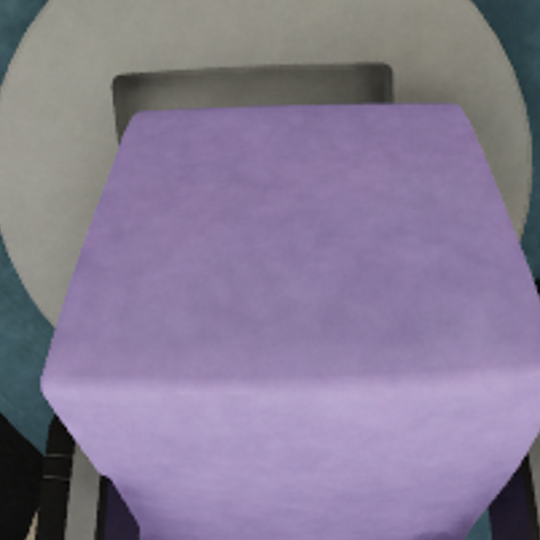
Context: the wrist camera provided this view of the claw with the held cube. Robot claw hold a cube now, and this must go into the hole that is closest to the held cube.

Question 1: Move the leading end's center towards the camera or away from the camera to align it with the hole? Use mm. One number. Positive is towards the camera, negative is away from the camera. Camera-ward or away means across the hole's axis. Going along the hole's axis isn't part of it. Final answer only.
0
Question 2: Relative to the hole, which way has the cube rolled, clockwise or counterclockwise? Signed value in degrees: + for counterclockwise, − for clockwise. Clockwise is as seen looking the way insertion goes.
0
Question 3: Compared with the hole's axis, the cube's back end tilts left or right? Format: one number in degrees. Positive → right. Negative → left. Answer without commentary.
0
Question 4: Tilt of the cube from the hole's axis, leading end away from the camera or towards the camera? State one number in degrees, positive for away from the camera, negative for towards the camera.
-18
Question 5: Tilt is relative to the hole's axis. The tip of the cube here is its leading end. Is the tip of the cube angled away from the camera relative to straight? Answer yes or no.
no
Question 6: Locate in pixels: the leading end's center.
(299, 227)
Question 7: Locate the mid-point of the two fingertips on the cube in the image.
(312, 386)
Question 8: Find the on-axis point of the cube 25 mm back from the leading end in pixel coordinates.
(302, 305)
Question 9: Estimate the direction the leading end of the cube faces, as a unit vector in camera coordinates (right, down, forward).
[-0.01, -0.64, 0.77]
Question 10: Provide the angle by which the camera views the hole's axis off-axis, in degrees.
21
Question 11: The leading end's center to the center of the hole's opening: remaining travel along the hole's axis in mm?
18 mm
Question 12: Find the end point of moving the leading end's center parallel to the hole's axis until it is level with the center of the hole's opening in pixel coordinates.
(297, 200)
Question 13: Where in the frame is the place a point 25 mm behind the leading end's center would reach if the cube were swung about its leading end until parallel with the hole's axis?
(303, 275)
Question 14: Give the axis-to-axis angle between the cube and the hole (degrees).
18
